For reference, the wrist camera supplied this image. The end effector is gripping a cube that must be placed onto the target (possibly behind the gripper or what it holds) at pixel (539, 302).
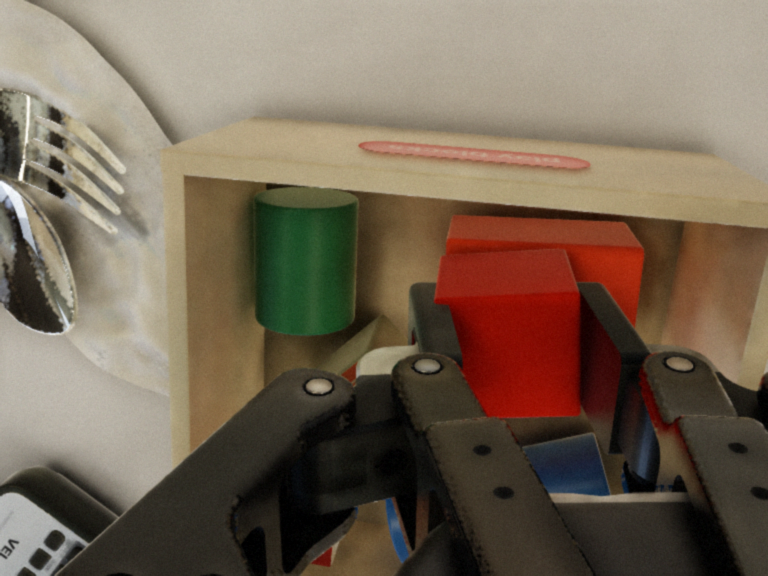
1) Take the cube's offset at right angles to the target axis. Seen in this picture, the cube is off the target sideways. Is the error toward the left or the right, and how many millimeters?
Toward the left, 8.6 mm
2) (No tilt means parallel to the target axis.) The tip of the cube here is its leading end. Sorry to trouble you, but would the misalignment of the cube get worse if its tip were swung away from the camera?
No
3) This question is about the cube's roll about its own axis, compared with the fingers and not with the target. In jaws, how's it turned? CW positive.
-6.2°
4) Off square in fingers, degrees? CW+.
-6.2°
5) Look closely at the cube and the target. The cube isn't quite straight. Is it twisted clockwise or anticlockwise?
anticlockwise
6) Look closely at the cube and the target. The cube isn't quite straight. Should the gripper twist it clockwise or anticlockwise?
clockwise
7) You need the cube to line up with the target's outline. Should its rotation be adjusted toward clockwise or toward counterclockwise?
It should be adjusted toward clockwise.
